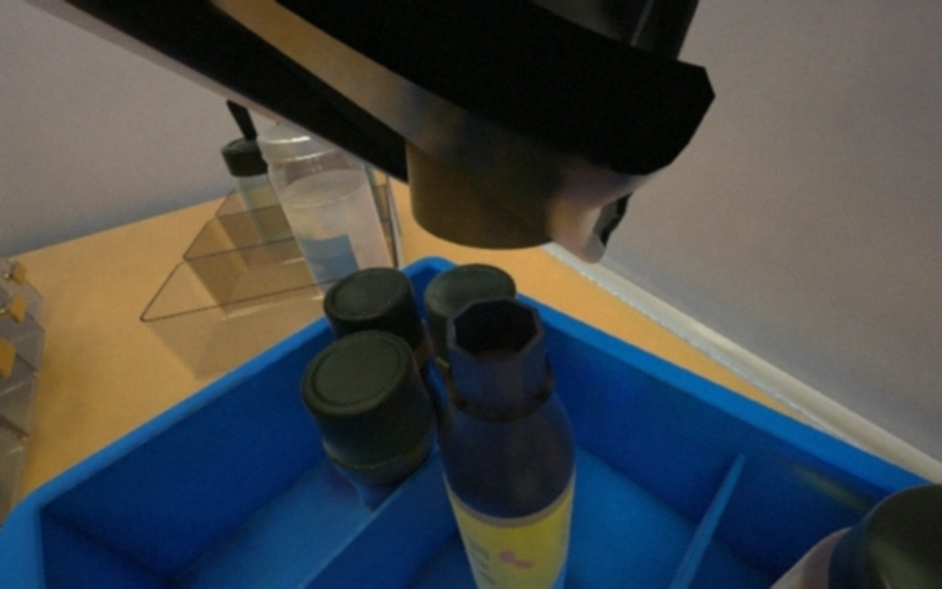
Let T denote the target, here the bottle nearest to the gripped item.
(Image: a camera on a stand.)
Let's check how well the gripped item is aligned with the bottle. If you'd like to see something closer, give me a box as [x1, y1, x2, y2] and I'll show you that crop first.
[320, 100, 690, 470]
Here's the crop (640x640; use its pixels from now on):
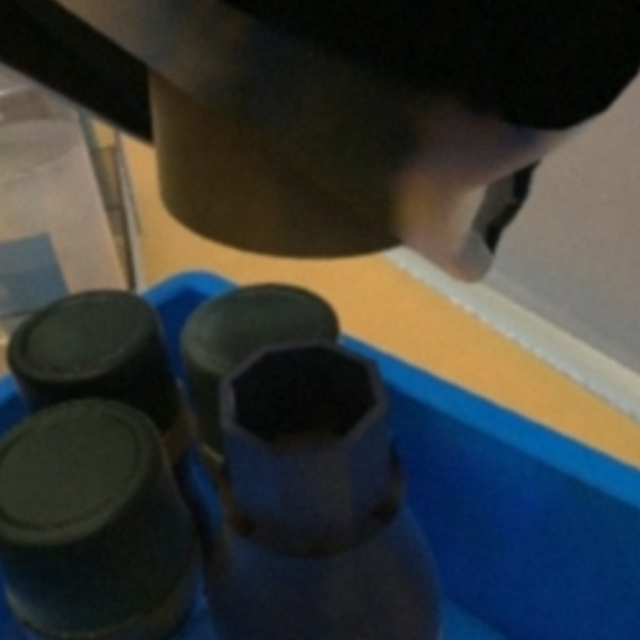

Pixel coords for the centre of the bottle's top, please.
[301, 392]

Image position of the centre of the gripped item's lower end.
[303, 188]

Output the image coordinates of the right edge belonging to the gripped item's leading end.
[446, 189]

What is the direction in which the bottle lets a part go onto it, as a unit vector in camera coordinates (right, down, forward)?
[0.11, 0.79, 0.61]

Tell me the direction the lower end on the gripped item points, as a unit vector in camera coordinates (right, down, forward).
[-0.01, 0.80, 0.60]

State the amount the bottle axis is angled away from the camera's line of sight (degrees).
47

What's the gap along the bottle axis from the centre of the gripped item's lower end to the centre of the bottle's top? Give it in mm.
27.0 mm

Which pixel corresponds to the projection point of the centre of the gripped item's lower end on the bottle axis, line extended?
[279, 184]

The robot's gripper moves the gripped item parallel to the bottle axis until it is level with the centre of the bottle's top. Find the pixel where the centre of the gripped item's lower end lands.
[320, 398]

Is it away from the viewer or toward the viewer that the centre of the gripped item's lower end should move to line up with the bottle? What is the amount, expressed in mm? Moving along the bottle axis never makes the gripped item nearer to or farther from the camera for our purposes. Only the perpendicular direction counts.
1.4 mm away

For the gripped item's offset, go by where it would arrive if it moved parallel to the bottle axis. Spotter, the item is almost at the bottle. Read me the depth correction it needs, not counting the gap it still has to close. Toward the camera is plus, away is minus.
-1.4 mm
